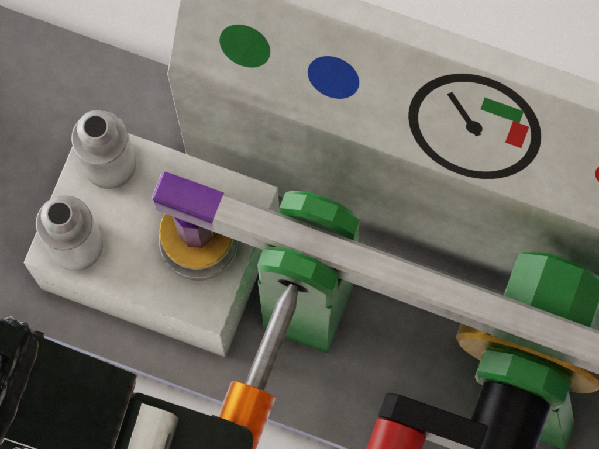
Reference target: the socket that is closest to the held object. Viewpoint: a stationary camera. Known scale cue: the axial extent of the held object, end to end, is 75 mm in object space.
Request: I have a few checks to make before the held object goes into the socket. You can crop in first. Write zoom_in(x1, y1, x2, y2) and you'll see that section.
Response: zoom_in(210, 240, 360, 390)
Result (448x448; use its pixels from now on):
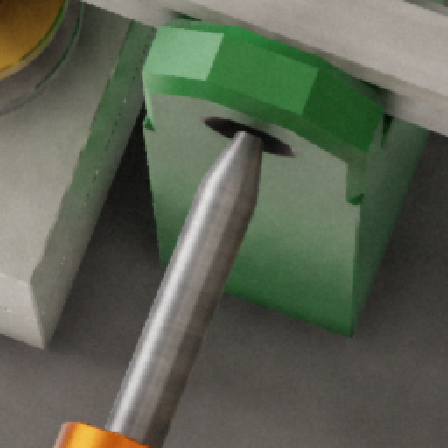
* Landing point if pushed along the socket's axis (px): x=255, y=125
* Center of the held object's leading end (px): x=251, y=136
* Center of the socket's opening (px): x=249, y=136
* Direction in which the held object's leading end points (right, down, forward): [0.36, -0.91, 0.20]
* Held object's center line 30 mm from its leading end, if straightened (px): x=141, y=416

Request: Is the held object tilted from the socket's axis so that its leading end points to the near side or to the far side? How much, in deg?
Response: Near side, 1°
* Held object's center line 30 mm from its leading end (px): x=141, y=417
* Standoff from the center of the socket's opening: 1.2 mm

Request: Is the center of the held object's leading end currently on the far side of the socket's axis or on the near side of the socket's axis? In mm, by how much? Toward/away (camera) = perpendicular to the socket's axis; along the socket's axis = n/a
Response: Near side, 6.4 mm
